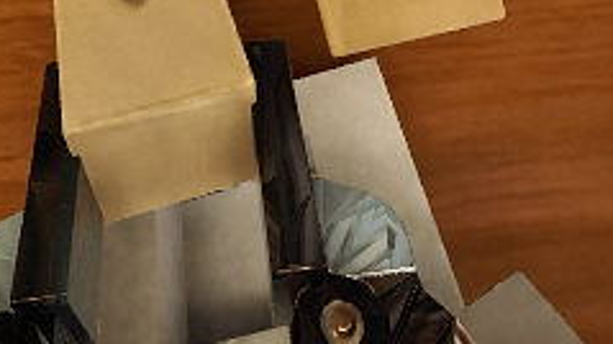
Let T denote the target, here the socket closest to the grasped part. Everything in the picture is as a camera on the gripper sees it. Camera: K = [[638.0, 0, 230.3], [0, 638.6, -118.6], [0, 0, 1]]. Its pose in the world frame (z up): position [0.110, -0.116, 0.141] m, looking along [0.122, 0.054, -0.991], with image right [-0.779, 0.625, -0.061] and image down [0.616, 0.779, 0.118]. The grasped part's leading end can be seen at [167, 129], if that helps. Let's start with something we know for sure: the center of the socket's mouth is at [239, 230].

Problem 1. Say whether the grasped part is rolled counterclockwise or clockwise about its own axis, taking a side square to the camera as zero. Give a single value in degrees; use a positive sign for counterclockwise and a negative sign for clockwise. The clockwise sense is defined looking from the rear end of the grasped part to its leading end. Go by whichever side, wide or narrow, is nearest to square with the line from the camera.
0
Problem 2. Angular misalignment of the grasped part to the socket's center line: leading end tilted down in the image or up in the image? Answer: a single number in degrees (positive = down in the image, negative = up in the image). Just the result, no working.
2
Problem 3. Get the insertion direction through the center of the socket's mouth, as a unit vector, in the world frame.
[0.30, 0.79, -0.54]
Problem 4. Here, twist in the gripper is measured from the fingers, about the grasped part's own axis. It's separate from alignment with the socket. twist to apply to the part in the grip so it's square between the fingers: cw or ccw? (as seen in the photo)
cw
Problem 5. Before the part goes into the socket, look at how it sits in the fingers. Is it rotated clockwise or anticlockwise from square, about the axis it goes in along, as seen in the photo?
It's rotated anticlockwise from square.
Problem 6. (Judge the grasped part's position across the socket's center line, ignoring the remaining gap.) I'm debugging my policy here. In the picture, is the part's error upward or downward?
Upward
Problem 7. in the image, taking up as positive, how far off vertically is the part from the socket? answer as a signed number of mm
+11 mm
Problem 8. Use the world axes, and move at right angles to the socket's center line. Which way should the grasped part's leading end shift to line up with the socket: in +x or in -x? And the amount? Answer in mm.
-x, 4 mm
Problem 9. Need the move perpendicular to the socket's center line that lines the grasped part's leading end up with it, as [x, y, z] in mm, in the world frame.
[-4.0, 8.6, 10.4]
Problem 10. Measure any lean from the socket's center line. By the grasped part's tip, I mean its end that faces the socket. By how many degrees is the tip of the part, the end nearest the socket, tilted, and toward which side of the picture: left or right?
14° to the left
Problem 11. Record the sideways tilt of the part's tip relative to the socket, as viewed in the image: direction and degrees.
Left, 14°
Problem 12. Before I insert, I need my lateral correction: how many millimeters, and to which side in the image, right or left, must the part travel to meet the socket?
8 mm, right
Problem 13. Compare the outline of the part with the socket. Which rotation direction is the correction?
Clockwise
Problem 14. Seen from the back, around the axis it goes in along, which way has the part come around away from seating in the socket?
Counterclockwise
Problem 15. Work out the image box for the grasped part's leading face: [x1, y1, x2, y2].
[84, 51, 262, 227]
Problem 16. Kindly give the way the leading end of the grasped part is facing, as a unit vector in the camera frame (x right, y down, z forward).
[0.06, 0.79, 0.61]
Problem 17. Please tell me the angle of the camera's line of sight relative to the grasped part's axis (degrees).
32°
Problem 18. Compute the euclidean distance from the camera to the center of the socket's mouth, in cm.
14.4 cm
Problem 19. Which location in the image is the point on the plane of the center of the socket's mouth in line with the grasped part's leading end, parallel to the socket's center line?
[202, 178]
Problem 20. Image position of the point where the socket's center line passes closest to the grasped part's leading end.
[205, 183]
